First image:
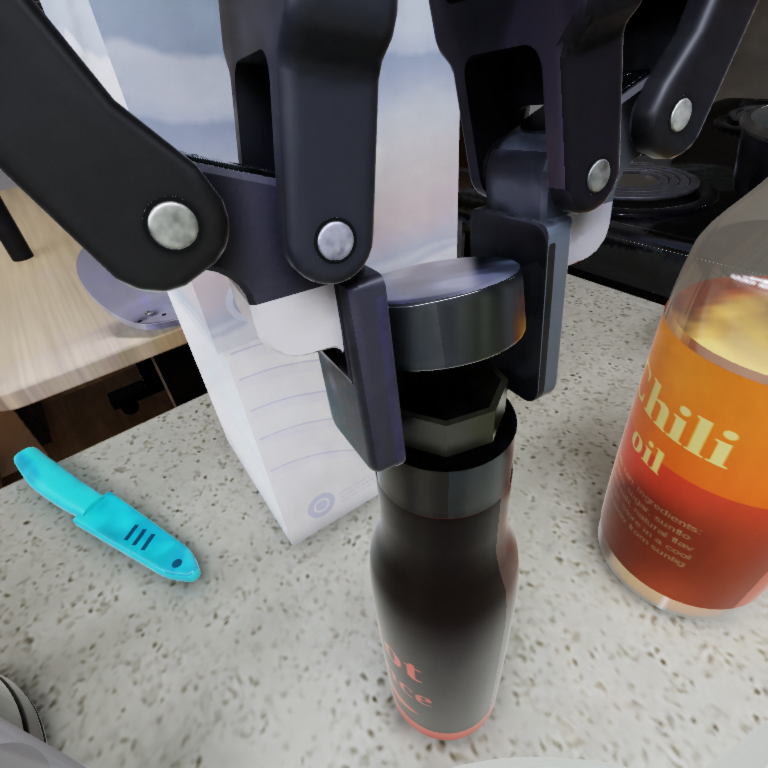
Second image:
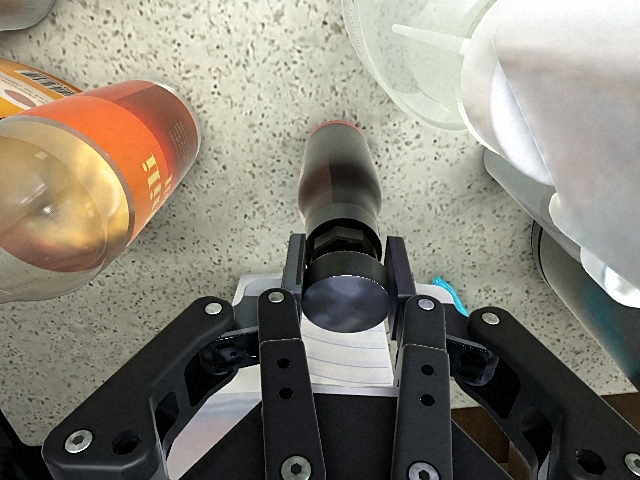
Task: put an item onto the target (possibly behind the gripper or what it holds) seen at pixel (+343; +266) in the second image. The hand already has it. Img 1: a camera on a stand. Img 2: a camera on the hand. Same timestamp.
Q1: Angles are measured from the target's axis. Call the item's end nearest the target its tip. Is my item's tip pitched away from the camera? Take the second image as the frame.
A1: No.
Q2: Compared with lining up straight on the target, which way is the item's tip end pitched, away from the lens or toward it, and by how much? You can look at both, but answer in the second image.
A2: Toward the lens, 15°
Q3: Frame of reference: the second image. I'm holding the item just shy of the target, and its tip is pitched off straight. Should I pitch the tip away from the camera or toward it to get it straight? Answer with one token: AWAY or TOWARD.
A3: AWAY
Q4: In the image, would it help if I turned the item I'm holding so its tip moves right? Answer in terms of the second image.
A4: No
